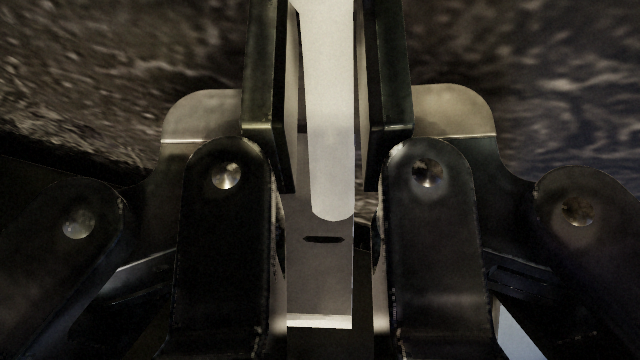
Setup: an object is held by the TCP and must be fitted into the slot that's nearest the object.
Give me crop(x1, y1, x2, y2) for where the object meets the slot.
crop(250, 110, 390, 250)
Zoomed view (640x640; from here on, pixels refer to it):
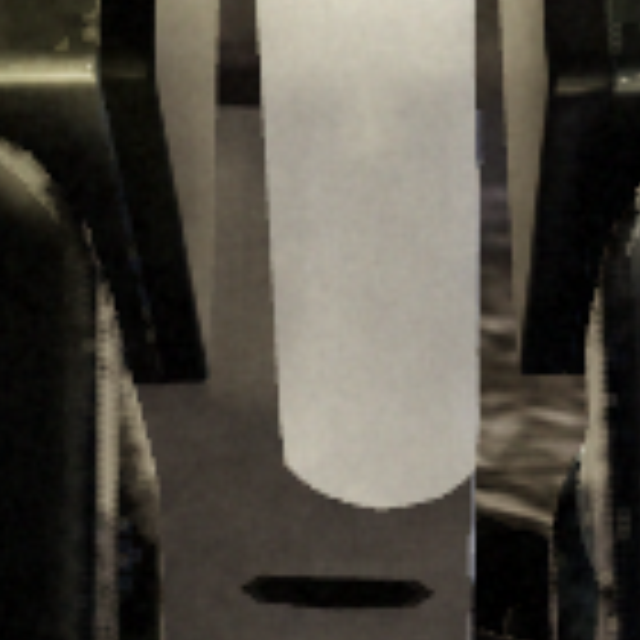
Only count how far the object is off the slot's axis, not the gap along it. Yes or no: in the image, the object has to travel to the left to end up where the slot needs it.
Yes
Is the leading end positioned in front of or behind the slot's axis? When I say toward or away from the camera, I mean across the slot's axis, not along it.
in front
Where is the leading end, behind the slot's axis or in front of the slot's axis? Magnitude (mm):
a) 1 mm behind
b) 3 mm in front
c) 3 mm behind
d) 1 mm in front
b
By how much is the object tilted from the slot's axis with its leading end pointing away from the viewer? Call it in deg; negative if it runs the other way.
-8
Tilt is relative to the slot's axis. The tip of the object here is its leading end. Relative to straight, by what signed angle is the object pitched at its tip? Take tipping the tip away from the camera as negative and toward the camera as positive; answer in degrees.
+8°
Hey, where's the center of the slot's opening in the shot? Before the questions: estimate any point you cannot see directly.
x=336, y=593
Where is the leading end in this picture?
x=383, y=498
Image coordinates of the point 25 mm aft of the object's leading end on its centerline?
x=367, y=307
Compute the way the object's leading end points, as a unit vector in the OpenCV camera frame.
[0.06, 0.52, 0.85]
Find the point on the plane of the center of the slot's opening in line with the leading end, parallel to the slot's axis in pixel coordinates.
x=396, y=623
